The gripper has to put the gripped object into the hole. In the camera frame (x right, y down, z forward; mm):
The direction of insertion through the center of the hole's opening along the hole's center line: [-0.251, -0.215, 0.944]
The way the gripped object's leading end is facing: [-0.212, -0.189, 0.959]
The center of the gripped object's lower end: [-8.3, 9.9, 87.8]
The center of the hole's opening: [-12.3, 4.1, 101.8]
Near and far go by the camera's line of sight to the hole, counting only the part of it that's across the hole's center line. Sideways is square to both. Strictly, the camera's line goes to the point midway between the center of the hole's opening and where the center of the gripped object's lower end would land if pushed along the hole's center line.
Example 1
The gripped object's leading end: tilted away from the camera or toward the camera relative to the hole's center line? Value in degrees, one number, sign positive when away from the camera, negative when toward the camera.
2

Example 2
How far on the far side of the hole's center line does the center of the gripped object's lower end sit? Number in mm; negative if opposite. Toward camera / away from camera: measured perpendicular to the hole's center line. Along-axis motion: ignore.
2

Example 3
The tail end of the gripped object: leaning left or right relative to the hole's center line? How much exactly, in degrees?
1 degree left
